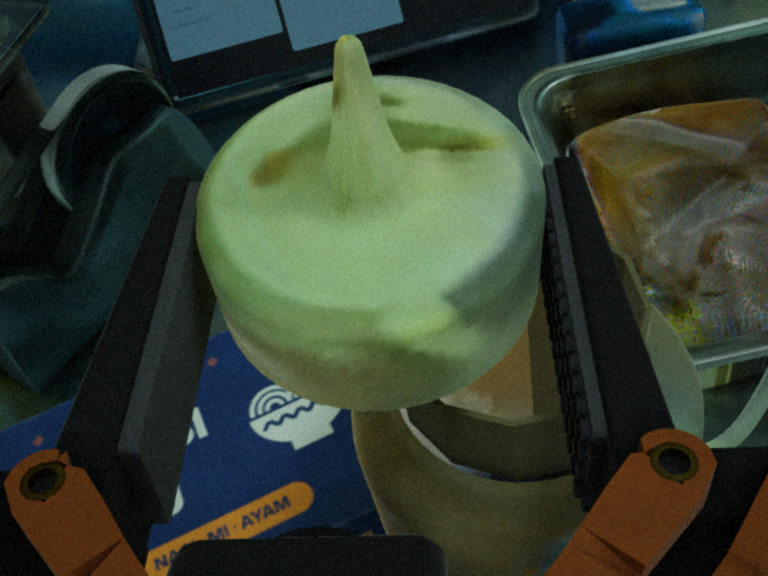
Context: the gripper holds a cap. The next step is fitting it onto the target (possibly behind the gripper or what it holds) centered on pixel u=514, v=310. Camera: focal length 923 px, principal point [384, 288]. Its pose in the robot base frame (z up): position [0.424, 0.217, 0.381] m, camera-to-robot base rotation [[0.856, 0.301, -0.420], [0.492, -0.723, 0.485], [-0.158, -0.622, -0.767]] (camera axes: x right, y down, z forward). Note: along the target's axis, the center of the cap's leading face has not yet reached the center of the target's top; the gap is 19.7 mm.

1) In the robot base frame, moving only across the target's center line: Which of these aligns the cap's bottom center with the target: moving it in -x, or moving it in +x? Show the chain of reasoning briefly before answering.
Move right ≈ 26.9 mm, along [0.82, 0.57, 0.00]
Move away from the camera ≈ 0.1 mm, along [-0.57, 0.82, 0.00]
x: 26.9 × 0.82 + 0.1 × -0.57 = 22.0 mm
=> +x
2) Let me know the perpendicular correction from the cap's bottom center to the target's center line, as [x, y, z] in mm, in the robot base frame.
[22.1, 15.5, 0.0]
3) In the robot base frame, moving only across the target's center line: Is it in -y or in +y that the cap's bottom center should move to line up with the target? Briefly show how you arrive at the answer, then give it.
Move right ≈ 26.9 mm, along [0.82, 0.57, 0.00]
Move away from the camera ≈ 0.1 mm, along [-0.57, 0.82, 0.00]
y: 26.9 × 0.57 + 0.1 × 0.82 = 15.4 mm
=> +y
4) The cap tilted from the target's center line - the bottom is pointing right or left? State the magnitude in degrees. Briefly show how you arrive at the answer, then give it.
Bottom at [379, 274]
50 mm back along its center line: [354, 86]
If it were straight, that would be at [329, 79]
The difference has a component of 23.9 px right
At about 6.16 px/mm, that's 23.9 / 6.16 = 3.9 mm
Its upper end leans asin(3.9 / 50) = 4° that way, so its bottom points left
=> Left, 4 degrees
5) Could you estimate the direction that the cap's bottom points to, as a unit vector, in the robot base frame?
[-0.09, 0.00, -1.00]
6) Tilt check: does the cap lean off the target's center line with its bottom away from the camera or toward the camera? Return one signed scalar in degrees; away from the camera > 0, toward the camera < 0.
3
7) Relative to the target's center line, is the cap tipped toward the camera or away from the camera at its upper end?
Toward
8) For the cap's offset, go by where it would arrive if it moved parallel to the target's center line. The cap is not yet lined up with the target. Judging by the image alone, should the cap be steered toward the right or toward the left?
Toward the right
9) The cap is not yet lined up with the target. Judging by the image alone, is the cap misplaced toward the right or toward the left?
Toward the left
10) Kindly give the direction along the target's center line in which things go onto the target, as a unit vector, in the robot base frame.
[0.00, 0.00, -1.00]
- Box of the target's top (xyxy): [384, 213, 651, 425]
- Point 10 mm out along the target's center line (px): [512, 281]
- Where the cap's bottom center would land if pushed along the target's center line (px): [393, 330]
